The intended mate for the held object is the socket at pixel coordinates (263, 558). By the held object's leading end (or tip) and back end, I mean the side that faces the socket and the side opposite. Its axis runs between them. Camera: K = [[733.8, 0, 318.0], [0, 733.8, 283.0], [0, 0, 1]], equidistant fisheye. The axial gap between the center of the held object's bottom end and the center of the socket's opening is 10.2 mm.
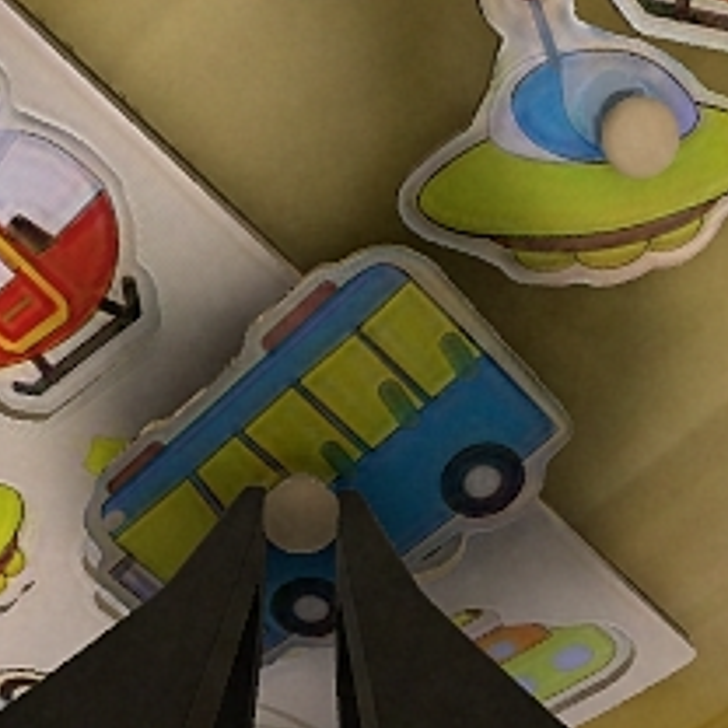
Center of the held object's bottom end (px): x=306, y=491
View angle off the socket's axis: 44.0°
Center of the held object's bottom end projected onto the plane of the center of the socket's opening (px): x=309, y=455
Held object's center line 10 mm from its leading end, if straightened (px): x=303, y=532

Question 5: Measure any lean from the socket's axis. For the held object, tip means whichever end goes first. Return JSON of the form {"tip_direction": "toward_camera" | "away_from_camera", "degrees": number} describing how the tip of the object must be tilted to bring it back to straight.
{"tip_direction": "toward_camera", "degrees": 8.7}

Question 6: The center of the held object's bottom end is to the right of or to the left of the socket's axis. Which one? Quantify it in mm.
6.2 mm right

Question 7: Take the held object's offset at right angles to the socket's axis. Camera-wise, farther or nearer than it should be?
Nearer
